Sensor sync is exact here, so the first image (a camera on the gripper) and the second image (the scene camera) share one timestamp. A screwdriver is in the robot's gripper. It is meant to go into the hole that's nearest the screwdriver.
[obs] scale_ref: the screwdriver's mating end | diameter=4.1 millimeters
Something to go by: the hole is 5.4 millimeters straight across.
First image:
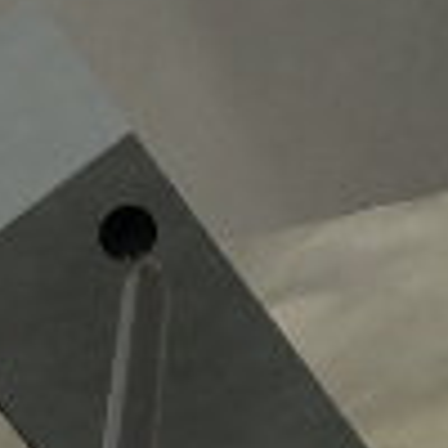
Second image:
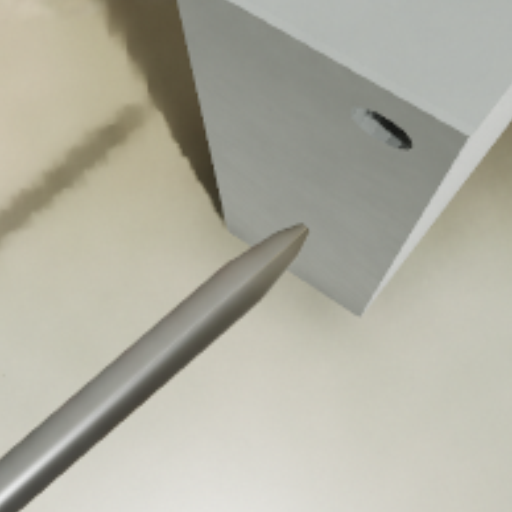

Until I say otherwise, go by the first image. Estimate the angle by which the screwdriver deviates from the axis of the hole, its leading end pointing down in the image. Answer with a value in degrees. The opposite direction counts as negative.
+1
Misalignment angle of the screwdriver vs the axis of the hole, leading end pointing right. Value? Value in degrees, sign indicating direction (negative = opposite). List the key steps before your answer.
Leading end at [149, 266]
30 mm back along its center line: [137, 378]
If it were straight, that would be at [227, 381]
The difference has a component of 88.5 px left
At about 12.04 px/mm, that's 88.5 / 12.04 = 7.4 mm
Its rear end leans asin(7.4 / 30) = 14° that way, so its leading end points right
So: +14
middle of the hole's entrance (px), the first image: [128, 233]
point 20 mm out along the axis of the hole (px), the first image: [176, 305]
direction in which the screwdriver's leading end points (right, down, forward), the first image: [0.06, -0.38, 0.92]
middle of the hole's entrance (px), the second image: [380, 128]
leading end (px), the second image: [305, 228]
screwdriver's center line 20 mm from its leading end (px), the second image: [108, 398]
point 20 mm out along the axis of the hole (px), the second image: [222, 340]
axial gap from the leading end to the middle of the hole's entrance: 9.4 mm
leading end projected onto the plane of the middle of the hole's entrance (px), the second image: [380, 128]
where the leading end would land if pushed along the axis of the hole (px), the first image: [127, 233]
